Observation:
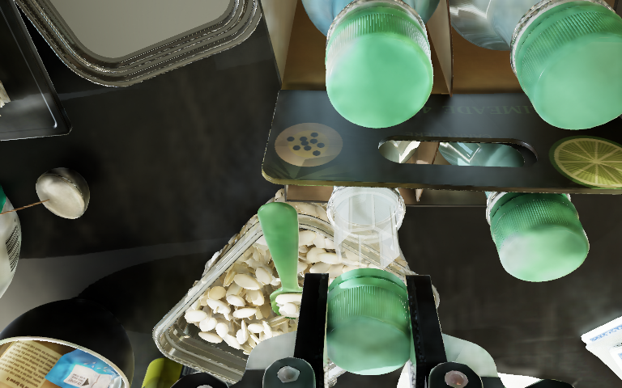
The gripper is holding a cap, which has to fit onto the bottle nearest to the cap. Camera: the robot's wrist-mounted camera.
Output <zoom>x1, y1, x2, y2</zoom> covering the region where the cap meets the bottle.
<zoom>250, 168, 470, 388</zoom>
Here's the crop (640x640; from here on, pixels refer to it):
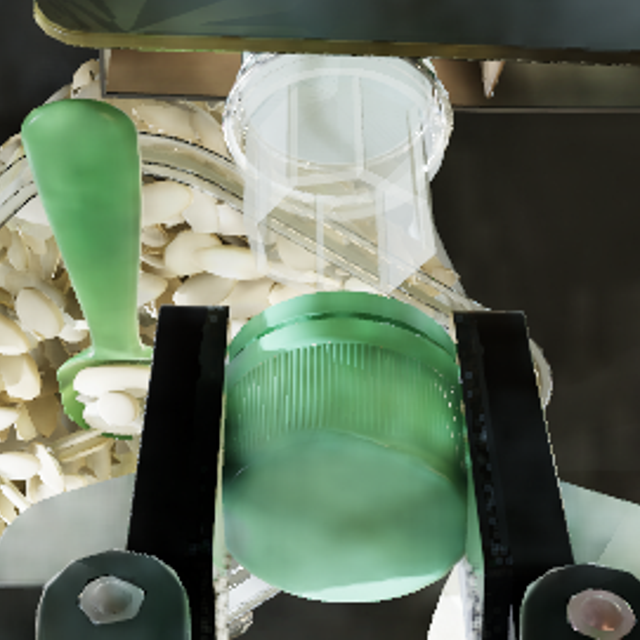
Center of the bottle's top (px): (339, 237)
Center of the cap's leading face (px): (342, 375)
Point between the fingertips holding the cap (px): (341, 374)
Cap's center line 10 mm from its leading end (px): (343, 451)
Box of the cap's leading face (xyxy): [222, 288, 463, 454]
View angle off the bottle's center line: 47°
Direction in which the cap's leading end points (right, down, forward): [0.07, -0.59, 0.81]
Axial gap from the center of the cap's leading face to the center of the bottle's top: 12.8 mm
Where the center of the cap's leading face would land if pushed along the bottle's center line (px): (339, 281)

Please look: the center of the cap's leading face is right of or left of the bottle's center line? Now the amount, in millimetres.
Left, 0.1 mm

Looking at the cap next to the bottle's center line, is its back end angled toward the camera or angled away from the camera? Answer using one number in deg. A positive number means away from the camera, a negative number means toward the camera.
-5

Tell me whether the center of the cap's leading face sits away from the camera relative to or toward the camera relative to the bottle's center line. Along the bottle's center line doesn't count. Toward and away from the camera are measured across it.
Away

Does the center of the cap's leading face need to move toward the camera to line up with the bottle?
Yes

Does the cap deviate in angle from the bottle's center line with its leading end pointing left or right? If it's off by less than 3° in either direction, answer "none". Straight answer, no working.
none
